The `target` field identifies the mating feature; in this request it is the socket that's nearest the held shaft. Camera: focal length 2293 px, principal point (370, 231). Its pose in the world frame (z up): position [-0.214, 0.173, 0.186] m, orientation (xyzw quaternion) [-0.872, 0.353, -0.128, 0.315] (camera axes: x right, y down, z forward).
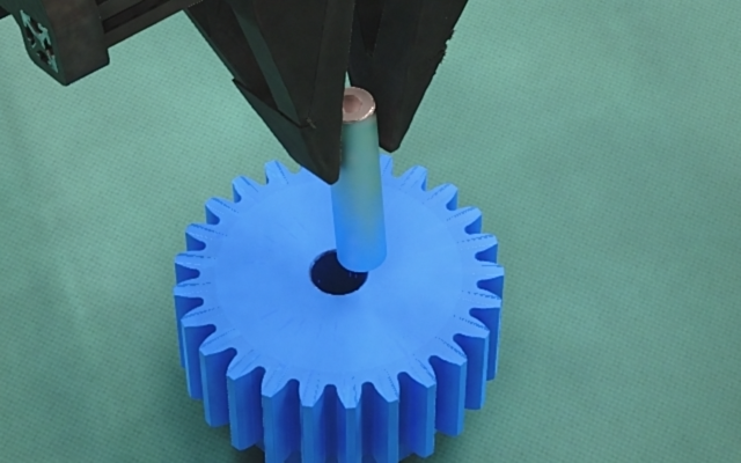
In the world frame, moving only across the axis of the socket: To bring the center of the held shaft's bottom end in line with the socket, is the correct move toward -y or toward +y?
+y
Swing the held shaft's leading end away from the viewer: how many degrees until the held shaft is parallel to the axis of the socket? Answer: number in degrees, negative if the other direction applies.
3
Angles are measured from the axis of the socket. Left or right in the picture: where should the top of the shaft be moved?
Right
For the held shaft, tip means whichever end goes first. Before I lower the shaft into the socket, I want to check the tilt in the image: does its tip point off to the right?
Yes
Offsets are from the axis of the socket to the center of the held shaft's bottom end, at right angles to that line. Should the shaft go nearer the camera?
No
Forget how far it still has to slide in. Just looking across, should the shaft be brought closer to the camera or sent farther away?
farther away
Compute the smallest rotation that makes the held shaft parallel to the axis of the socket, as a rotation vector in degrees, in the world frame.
[5, 0, 0]
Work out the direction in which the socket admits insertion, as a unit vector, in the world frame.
[0.00, 0.00, -1.00]
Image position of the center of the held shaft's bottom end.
(362, 254)
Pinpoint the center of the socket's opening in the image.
(338, 272)
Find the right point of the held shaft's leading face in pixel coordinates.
(387, 253)
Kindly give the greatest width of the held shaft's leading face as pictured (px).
50 px
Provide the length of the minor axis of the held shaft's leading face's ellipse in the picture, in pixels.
37 px
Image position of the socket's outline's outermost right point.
(366, 271)
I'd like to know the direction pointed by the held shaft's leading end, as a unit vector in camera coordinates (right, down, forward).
[0.06, 0.68, 0.73]
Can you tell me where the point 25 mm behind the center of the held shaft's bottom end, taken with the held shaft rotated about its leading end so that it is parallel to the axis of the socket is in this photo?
(362, 186)
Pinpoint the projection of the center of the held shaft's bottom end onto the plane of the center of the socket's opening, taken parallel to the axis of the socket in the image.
(362, 283)
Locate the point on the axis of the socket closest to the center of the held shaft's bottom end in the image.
(338, 243)
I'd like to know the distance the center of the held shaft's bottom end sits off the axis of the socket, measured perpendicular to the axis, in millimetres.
7 mm
